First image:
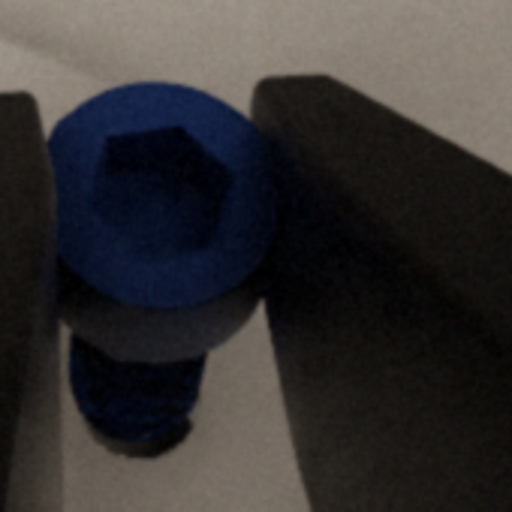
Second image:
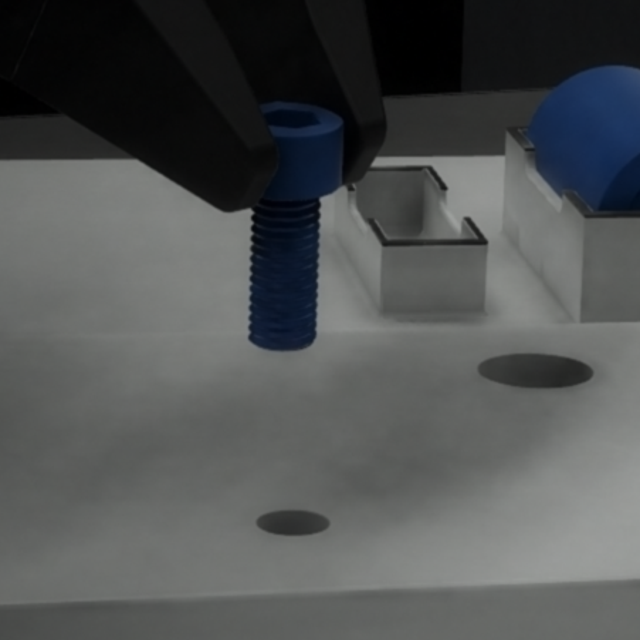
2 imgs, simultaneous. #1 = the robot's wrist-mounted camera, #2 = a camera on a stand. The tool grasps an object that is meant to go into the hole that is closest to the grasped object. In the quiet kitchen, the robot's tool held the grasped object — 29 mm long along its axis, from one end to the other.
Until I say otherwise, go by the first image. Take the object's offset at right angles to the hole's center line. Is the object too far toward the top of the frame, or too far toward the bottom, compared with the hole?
Too far toward the bottom

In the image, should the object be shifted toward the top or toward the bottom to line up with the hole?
Toward the top

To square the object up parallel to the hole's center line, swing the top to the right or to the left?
left

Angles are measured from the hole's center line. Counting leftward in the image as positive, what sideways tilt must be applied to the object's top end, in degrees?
3°

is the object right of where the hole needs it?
no

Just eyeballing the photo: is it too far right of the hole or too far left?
It's too far left.

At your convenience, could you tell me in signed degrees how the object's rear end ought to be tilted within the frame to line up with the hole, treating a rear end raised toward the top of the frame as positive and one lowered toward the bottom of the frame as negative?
-5°

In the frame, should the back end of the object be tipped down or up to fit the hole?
down
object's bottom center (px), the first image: (133, 378)
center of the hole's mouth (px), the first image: (138, 396)
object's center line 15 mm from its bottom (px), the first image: (145, 288)
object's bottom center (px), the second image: (282, 339)
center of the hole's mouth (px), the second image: (293, 521)
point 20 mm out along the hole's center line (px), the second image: (296, 367)
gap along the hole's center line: 22.2 mm
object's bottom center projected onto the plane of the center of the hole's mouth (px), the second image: (279, 510)
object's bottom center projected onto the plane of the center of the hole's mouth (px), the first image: (132, 454)
